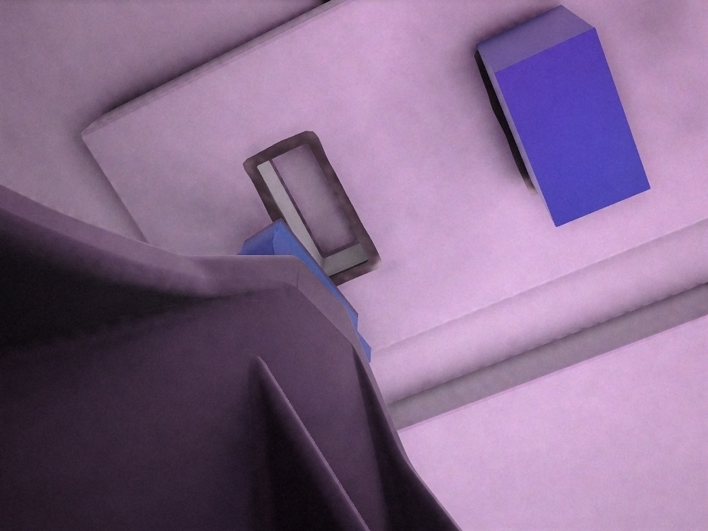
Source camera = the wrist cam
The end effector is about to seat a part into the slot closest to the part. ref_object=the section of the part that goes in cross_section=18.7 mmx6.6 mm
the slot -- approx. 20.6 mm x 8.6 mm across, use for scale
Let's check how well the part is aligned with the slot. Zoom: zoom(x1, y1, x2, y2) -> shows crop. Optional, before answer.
zoom(90, 50, 490, 450)
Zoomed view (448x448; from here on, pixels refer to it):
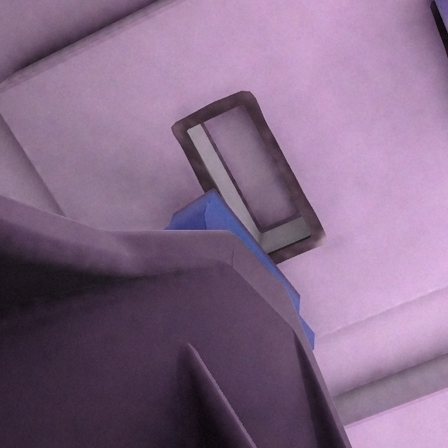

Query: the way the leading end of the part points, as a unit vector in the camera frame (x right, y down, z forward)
[0.04, -0.44, 0.90]

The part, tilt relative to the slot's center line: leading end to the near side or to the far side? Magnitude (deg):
Near side, 1.2 degrees

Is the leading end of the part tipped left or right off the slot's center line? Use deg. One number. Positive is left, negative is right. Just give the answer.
-0.8

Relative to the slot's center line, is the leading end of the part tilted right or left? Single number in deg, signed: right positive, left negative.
0.8

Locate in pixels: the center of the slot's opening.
(250, 185)

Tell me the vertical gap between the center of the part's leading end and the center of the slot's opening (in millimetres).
7 mm

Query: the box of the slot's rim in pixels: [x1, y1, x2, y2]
[184, 102, 313, 261]

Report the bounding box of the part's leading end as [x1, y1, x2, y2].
[172, 186, 300, 319]

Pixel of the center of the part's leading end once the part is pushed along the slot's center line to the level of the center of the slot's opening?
(242, 233)

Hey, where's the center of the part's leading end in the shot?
(238, 255)

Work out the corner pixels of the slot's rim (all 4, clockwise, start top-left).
(184, 130), (243, 102), (313, 236), (256, 261)

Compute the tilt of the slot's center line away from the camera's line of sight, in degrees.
22.2 degrees

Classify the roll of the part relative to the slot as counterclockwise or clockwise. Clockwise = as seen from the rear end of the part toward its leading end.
Counterclockwise

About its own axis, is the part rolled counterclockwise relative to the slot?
Yes

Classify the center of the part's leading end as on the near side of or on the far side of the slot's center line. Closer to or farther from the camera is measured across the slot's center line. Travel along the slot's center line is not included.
Far side

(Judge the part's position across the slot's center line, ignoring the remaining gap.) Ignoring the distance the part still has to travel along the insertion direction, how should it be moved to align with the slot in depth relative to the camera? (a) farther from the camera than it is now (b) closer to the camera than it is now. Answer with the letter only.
b
